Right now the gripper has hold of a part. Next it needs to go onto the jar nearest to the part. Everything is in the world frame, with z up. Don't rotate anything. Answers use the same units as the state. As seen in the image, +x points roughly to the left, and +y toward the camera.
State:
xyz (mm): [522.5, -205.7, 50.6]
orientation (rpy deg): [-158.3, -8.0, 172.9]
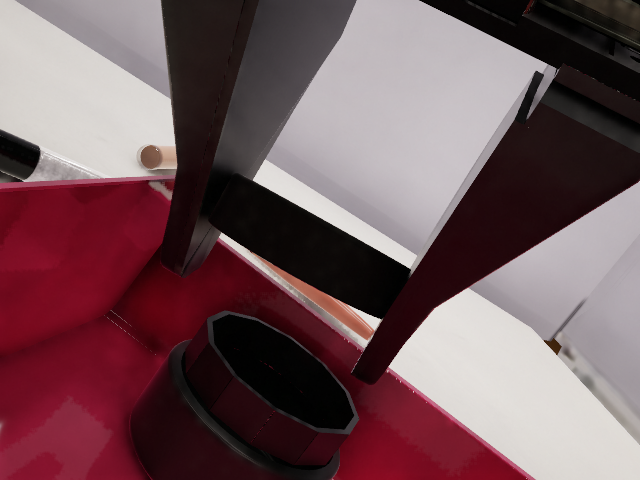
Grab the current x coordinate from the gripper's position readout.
522.5
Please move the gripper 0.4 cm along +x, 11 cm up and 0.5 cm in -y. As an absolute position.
[526.5, -210.7, 160.6]
